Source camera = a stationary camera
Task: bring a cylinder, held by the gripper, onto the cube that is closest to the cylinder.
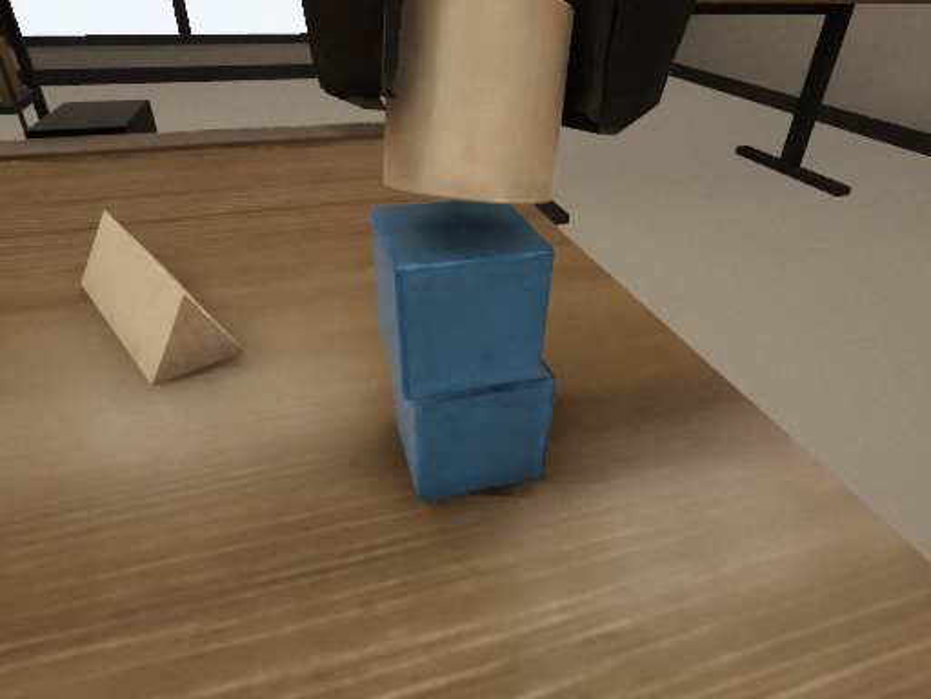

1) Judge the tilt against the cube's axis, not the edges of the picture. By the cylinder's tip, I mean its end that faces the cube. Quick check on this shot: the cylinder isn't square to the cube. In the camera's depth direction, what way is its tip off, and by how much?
Toward the camera, 14°
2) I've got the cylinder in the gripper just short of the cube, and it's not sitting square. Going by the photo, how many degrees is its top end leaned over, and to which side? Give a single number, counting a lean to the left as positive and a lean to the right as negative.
-3°
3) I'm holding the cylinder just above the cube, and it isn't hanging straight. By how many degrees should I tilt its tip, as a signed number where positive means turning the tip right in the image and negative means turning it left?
3°
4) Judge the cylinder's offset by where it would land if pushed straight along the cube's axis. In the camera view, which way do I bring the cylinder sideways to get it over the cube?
To the left
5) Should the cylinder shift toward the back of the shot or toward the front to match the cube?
Toward the back
